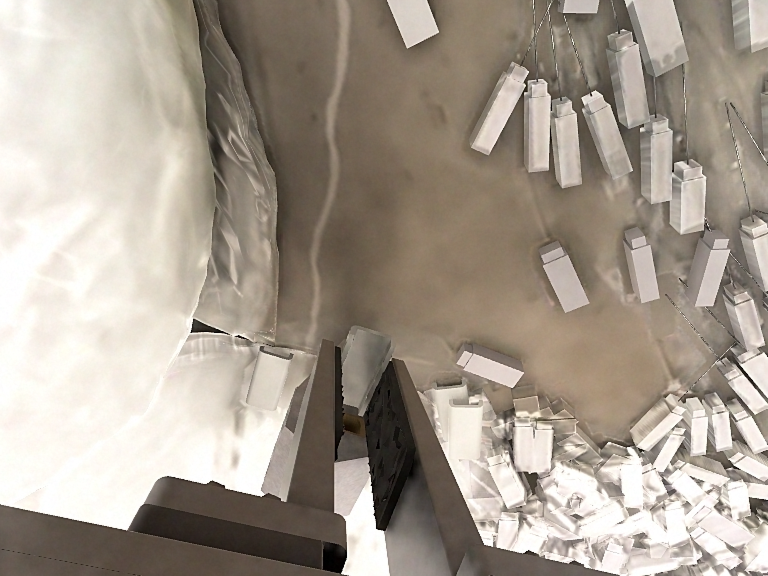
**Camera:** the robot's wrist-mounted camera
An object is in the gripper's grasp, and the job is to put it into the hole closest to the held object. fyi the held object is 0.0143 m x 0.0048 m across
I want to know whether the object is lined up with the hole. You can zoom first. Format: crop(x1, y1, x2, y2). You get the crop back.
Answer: crop(230, 320, 410, 500)
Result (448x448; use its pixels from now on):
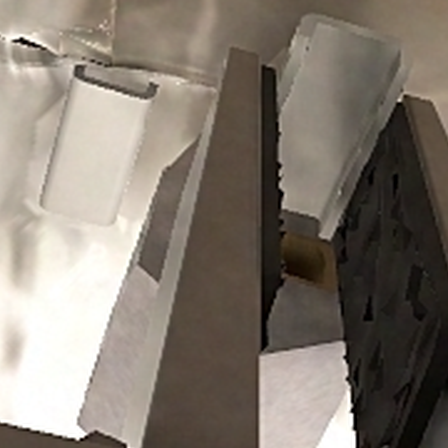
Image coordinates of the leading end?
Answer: [280, 212]
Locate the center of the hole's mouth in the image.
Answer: [266, 247]
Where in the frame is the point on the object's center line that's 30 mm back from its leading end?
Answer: [353, 47]
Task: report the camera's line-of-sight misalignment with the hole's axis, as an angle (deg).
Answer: 45°
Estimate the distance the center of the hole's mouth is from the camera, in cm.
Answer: 17.6 cm
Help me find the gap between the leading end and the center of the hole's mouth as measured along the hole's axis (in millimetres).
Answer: 3 mm
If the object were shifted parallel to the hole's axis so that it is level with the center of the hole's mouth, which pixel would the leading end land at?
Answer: [274, 227]
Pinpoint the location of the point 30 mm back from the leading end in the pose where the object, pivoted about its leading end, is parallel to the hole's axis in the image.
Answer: [354, 43]
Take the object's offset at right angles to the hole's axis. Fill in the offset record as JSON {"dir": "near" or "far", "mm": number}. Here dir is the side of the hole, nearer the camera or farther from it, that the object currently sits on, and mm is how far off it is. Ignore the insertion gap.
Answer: {"dir": "far", "mm": 4}
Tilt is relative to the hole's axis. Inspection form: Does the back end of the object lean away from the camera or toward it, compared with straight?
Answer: The back end leans 2° toward the camera.
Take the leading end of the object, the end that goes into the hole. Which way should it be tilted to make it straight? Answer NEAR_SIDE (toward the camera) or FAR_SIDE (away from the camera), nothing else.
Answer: NEAR_SIDE
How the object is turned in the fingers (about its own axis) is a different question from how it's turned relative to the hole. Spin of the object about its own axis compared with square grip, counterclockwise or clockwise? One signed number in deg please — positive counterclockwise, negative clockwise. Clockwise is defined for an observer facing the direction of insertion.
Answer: 0
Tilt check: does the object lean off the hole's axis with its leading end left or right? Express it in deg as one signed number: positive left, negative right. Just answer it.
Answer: 0
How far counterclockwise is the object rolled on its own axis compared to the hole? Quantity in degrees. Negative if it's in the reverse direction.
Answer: 3
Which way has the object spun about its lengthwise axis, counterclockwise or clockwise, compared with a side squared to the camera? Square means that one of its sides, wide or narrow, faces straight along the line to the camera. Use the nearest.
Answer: Counterclockwise
